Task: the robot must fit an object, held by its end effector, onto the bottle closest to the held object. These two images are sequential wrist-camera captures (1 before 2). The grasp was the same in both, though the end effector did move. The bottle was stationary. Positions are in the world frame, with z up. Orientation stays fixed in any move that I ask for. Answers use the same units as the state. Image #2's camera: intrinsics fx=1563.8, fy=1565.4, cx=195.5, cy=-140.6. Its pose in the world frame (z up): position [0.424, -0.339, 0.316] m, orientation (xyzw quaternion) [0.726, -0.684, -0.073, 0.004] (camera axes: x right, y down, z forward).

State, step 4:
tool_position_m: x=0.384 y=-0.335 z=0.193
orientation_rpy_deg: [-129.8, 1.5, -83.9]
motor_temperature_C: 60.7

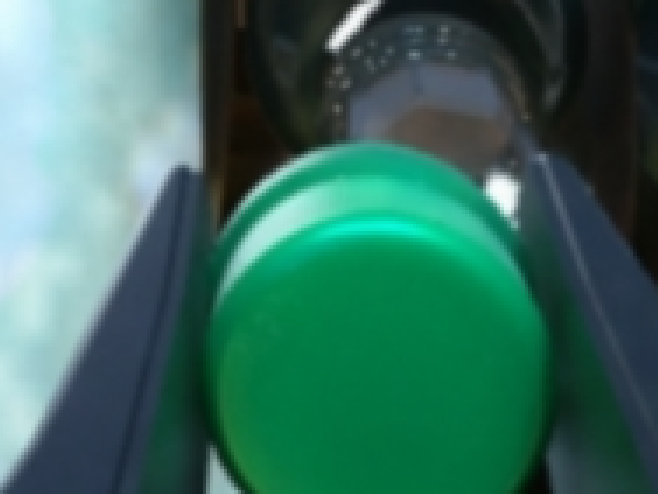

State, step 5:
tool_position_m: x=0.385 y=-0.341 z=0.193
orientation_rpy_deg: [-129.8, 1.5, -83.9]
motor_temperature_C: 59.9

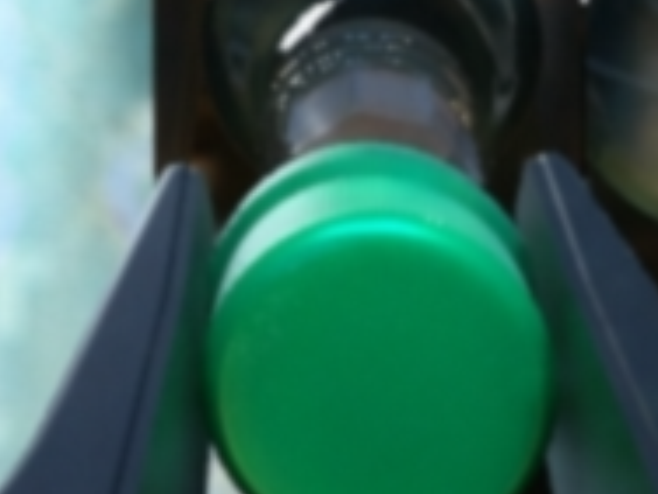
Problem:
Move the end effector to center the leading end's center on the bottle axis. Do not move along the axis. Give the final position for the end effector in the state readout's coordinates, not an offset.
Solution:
x=0.384 y=-0.342 z=0.193
